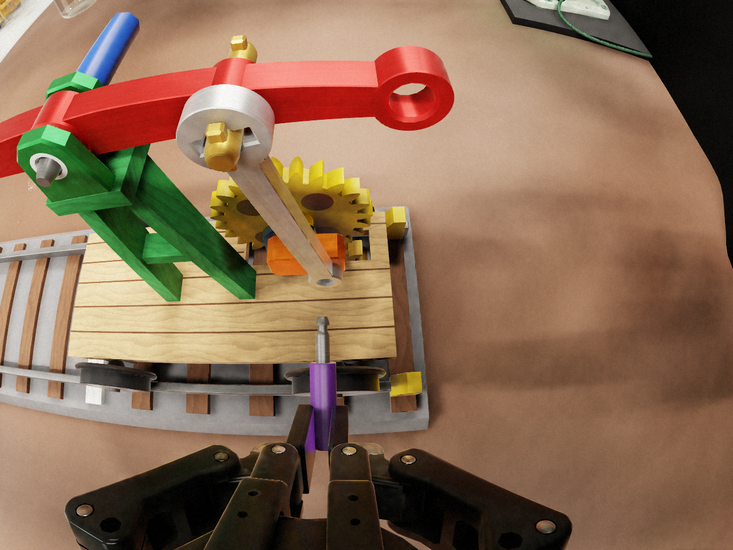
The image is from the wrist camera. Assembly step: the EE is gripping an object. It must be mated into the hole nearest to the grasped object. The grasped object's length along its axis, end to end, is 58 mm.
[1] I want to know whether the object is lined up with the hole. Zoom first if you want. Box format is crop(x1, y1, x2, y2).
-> crop(270, 250, 420, 400)
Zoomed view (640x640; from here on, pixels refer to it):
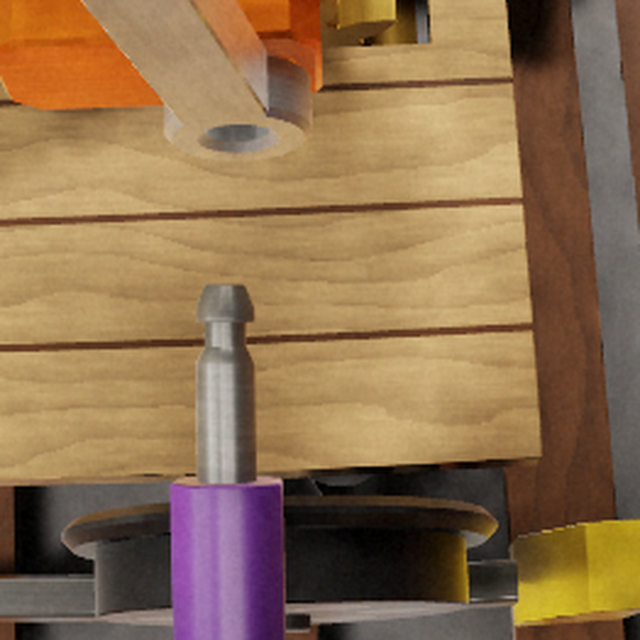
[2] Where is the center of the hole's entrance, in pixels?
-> (238, 138)
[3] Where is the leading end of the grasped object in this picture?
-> (224, 284)
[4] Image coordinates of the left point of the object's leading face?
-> (198, 284)
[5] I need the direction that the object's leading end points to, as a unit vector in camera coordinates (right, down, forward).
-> [-0.01, -0.99, 0.13]
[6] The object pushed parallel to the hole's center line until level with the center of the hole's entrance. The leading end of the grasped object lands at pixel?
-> (222, 150)
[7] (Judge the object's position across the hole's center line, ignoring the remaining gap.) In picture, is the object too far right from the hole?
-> No
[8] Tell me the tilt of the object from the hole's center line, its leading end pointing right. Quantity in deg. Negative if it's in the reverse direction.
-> +1
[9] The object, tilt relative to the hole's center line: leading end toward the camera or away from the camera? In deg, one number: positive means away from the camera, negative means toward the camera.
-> -13
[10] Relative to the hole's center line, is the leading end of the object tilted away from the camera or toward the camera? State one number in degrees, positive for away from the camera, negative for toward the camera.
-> -13
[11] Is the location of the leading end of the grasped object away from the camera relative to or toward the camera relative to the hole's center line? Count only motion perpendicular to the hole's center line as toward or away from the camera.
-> away
